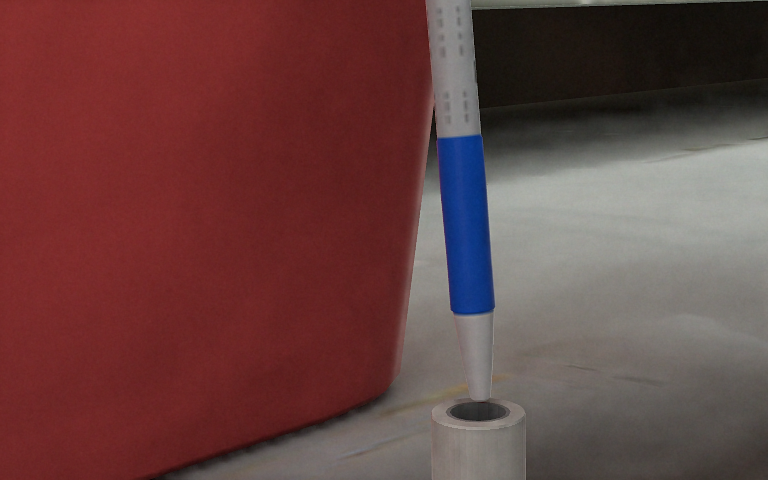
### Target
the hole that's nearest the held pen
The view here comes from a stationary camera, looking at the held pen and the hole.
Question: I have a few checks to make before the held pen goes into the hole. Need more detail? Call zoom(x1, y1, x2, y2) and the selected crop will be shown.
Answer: zoom(300, 210, 570, 480)
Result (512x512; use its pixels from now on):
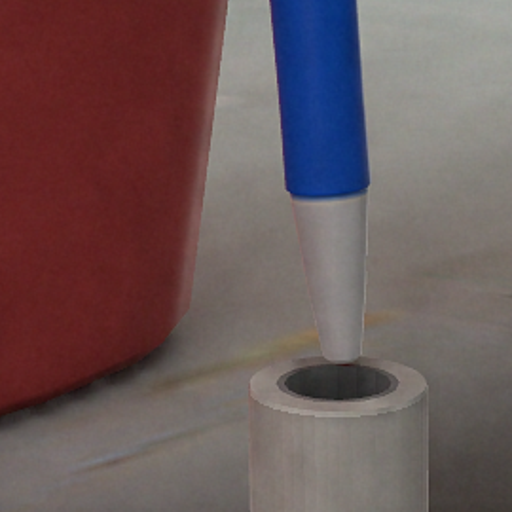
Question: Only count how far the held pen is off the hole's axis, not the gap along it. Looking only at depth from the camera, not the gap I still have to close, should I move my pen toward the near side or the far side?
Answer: Toward the far side.
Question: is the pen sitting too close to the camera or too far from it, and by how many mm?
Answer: too close to the camera, 2 mm
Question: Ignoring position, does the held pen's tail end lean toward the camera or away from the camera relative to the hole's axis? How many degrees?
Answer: 4° away
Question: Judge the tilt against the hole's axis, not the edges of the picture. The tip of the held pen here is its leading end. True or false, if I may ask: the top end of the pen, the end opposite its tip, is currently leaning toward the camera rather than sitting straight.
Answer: False
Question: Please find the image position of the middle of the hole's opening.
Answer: (337, 382)
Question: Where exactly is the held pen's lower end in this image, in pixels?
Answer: (342, 361)
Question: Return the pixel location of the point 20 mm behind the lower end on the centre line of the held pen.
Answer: (329, 197)
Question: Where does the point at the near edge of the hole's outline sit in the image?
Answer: (337, 400)
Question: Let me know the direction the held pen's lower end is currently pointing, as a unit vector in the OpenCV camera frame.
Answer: [0.09, 0.99, 0.11]
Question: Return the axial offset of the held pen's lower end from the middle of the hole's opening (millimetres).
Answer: 3
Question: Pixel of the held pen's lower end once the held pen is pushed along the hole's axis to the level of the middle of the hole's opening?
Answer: (343, 387)
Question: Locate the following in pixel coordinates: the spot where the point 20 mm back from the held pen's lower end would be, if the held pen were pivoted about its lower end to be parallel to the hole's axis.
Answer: (341, 199)
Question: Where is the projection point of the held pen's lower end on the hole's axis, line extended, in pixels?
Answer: (337, 356)
